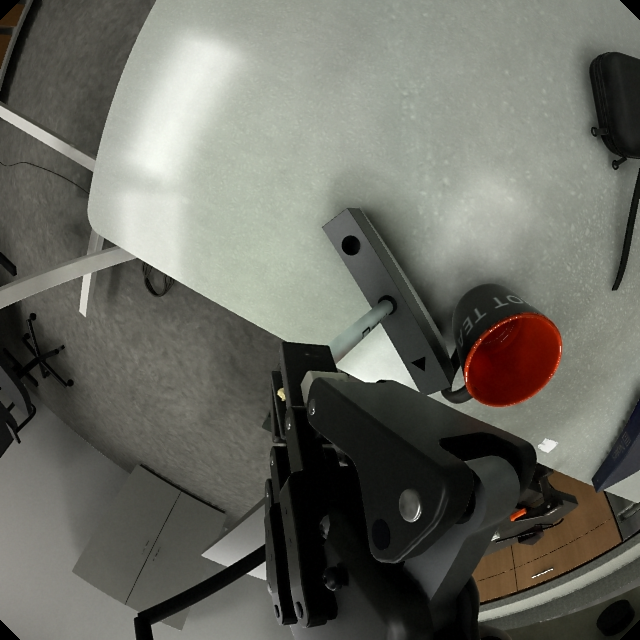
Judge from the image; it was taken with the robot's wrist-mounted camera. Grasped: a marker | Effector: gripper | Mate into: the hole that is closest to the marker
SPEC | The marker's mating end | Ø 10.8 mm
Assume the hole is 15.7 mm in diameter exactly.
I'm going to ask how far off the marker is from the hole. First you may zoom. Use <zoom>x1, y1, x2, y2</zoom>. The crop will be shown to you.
<zoom>320, 260, 420, 360</zoom>
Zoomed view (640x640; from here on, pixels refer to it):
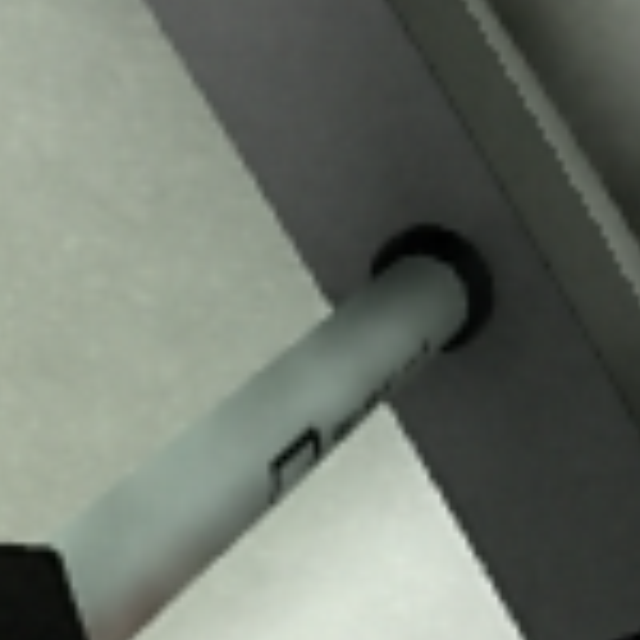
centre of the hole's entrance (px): (430, 289)
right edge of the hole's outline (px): (494, 299)
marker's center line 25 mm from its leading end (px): (350, 363)
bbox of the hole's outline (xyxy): [368, 225, 494, 352]
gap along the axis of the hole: 4 mm
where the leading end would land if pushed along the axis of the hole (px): (435, 287)

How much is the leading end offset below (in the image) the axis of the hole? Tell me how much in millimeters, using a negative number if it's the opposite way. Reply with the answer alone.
0

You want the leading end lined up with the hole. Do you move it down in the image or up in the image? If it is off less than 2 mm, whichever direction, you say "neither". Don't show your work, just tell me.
neither

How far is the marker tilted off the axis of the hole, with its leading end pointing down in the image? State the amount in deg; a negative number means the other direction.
-1

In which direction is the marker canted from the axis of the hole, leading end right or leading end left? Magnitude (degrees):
3 degrees right

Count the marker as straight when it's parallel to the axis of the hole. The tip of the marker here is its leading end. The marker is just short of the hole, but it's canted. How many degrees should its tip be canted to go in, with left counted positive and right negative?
+3°
